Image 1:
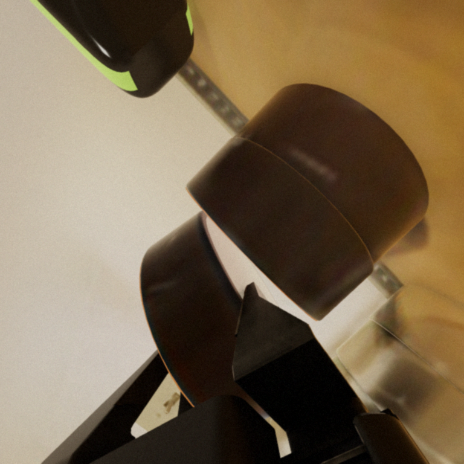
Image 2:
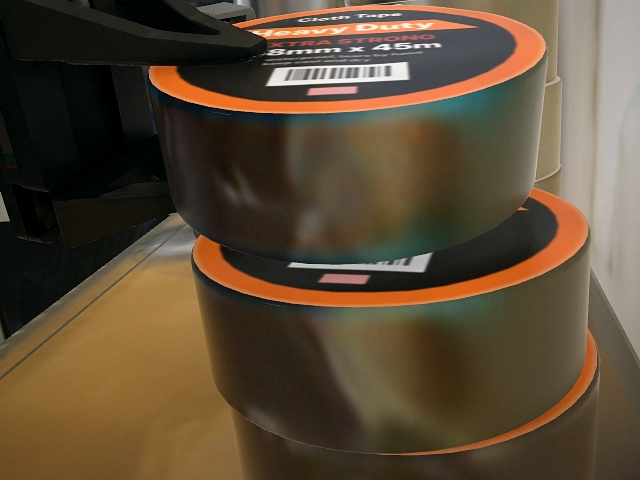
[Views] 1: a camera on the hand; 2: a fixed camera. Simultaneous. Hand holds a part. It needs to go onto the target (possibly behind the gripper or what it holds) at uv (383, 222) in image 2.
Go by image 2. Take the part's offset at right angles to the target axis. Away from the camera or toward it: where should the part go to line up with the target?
Toward it

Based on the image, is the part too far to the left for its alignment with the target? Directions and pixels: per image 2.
Yes

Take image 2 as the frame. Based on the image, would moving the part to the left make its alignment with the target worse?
Yes

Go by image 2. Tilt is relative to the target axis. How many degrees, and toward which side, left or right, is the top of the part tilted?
2 degrees, right

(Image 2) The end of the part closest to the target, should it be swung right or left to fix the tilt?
It should be swung right.

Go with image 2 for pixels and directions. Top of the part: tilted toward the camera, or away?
Toward

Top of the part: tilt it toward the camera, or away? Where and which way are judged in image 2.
Away
